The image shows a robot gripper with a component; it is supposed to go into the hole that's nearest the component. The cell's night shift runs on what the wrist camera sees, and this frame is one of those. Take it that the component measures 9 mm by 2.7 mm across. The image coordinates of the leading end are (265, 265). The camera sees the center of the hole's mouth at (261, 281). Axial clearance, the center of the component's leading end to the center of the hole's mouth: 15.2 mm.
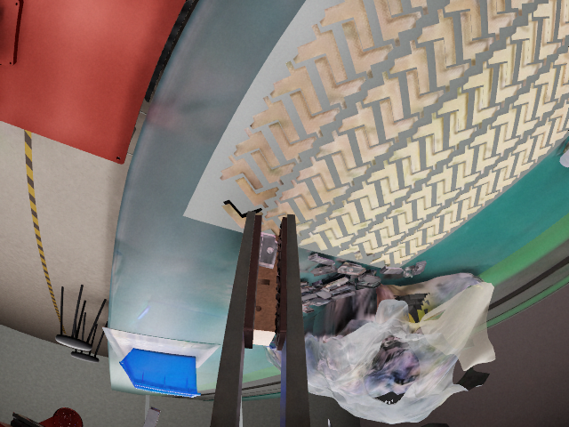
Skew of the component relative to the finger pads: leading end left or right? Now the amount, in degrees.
left, 3.8 degrees
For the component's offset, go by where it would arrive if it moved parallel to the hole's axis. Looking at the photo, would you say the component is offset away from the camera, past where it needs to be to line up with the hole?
Yes
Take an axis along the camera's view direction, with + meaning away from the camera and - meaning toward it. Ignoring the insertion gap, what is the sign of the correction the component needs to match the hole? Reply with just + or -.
-
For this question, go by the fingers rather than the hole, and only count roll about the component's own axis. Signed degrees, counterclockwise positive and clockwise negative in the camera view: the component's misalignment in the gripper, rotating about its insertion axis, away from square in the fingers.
-7.9°
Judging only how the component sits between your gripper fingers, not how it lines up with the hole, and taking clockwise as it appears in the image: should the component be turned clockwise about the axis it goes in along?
No
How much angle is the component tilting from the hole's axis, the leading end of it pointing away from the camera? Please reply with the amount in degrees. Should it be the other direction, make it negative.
-10.9
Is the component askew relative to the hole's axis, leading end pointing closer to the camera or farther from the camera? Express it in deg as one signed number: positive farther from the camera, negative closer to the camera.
-10.9
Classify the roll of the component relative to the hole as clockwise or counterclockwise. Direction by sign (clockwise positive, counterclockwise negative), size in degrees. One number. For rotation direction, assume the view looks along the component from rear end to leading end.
6.8
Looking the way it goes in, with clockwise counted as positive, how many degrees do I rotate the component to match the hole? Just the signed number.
-6.8
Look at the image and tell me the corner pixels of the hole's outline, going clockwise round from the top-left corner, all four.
(252, 277), (270, 279), (269, 285), (252, 283)
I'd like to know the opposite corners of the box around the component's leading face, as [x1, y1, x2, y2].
[255, 261, 274, 269]
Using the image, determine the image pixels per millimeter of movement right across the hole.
1.8
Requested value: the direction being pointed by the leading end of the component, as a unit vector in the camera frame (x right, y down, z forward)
[-0.16, 0.76, 0.63]
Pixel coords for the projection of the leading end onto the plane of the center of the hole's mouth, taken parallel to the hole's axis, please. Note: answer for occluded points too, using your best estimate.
(262, 278)
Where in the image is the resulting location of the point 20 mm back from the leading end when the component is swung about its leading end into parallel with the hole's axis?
(269, 244)
